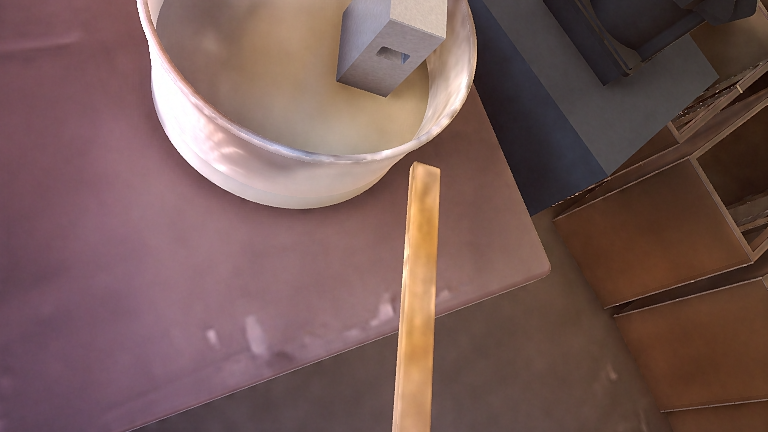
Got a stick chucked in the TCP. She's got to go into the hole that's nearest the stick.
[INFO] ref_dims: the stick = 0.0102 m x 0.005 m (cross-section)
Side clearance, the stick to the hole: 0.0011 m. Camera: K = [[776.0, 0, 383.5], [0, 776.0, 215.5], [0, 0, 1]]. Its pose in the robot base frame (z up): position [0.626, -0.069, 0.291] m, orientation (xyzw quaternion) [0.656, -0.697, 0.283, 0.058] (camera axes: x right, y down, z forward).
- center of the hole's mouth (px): (392, 55)
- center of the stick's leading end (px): (425, 168)
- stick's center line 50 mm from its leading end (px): (418, 290)
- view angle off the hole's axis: 56°
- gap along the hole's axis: 50.6 mm
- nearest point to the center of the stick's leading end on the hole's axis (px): (384, 173)
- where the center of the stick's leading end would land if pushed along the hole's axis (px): (431, 47)
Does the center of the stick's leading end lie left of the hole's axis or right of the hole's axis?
right
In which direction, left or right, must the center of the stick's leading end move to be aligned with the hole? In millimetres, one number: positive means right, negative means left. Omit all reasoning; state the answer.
-14.3
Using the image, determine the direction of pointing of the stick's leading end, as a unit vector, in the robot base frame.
[0.93, -0.32, -0.20]
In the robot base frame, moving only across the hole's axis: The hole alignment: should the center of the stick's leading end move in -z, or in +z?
-z
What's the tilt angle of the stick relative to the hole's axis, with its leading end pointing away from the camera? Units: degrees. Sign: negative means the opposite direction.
+13
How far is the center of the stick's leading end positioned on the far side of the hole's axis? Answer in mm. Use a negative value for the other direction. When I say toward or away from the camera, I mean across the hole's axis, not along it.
-6.5
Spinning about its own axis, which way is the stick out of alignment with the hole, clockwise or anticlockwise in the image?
It's out anticlockwise.
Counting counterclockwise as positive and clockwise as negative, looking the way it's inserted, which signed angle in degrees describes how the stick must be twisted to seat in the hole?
-6°
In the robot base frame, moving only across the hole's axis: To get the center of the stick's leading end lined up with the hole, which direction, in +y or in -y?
+y
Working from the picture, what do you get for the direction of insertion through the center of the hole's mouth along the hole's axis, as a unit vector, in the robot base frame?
[0.98, -0.22, 0.00]
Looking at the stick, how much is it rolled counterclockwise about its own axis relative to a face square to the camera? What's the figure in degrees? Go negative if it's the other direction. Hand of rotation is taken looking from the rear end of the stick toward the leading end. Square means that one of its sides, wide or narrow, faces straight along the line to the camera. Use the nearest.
-22
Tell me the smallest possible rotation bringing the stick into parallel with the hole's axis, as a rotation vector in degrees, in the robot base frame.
[-3, -11, 7]
